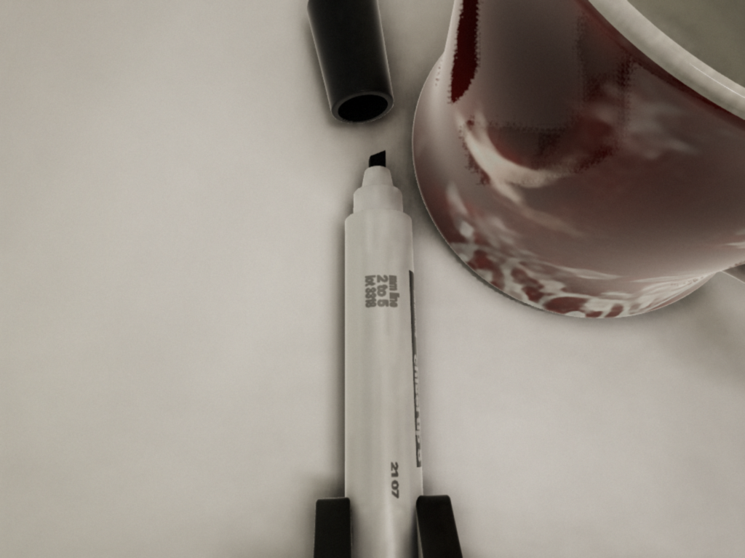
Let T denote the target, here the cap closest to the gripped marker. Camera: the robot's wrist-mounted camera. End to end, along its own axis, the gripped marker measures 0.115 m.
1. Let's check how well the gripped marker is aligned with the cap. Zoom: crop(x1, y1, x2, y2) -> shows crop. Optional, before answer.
crop(260, 70, 470, 280)
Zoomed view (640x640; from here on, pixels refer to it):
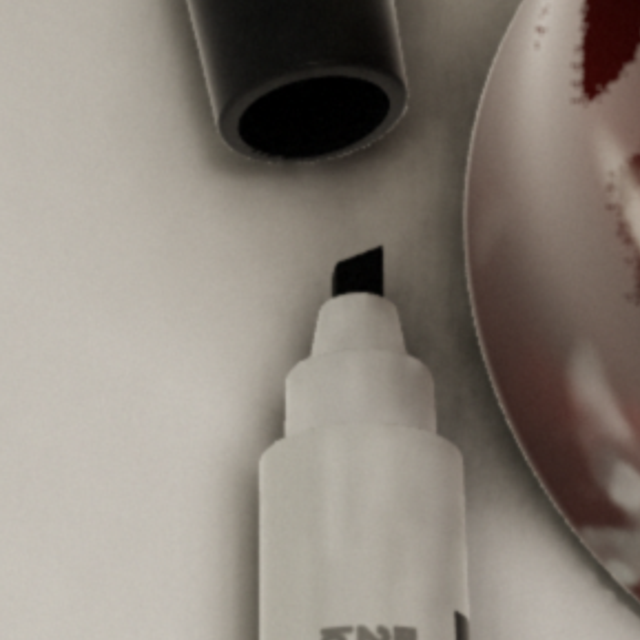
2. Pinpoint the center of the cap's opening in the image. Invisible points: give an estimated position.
(313, 116)
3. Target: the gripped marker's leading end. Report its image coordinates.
(362, 251)
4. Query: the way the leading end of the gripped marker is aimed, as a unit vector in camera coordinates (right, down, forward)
[-0.02, -0.96, 0.29]
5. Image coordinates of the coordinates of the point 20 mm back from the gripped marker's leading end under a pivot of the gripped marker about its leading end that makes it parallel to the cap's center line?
(405, 473)
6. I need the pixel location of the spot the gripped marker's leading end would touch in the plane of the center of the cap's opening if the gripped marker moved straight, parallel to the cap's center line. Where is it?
(337, 121)
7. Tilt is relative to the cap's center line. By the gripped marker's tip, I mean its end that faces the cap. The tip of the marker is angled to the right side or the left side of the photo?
It is angled to the right side.
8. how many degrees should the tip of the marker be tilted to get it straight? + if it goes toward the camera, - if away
+6°
